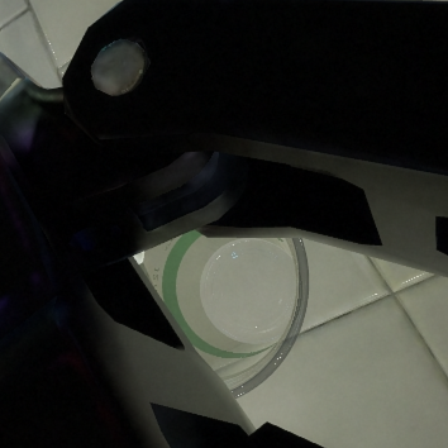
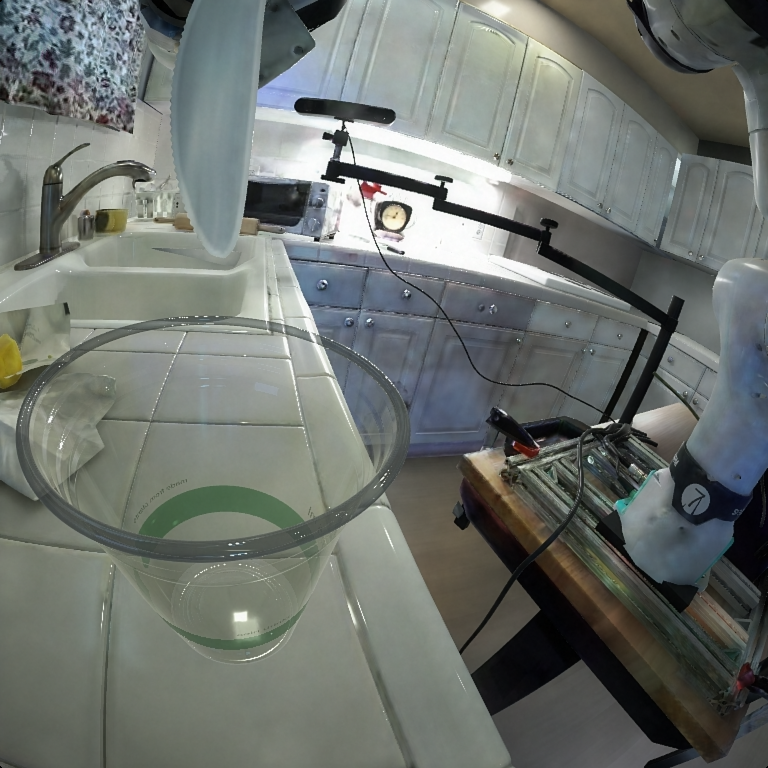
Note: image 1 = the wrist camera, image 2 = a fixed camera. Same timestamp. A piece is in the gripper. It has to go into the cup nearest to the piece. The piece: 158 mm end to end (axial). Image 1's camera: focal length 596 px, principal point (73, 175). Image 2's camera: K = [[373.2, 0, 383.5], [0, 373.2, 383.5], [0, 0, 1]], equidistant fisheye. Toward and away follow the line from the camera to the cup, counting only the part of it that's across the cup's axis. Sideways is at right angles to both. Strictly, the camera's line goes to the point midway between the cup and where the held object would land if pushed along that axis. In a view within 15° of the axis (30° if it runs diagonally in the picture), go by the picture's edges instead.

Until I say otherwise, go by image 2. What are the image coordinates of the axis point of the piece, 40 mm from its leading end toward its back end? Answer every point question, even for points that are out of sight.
(230, 57)
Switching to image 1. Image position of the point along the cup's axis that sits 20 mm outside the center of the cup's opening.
(154, 270)
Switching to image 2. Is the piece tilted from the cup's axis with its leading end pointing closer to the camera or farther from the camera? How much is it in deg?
farther, 3°
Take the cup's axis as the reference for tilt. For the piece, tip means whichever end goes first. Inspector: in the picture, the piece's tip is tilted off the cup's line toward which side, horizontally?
Right
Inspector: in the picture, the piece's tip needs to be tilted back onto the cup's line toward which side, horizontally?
Left
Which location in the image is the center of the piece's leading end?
(220, 257)
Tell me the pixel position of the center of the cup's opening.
(211, 381)
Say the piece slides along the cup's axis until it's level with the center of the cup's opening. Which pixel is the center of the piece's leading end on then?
(215, 386)
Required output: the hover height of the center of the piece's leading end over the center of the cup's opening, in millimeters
29.2 mm
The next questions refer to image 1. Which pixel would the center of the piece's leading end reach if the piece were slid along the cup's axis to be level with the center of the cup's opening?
(170, 271)
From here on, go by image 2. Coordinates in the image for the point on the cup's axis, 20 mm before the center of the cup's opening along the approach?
(213, 298)
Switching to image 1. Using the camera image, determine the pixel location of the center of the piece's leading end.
(138, 264)
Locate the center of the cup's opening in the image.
(175, 274)
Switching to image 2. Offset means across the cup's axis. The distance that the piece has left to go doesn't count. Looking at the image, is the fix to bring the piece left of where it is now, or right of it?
The fix is to bring it left.
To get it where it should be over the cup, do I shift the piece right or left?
left
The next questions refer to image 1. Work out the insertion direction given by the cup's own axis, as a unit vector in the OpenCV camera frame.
[0.51, 0.21, 0.83]
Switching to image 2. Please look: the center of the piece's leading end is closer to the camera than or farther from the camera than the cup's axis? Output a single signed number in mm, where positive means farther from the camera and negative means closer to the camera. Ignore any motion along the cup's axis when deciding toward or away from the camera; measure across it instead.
-2.2
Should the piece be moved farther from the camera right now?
Yes
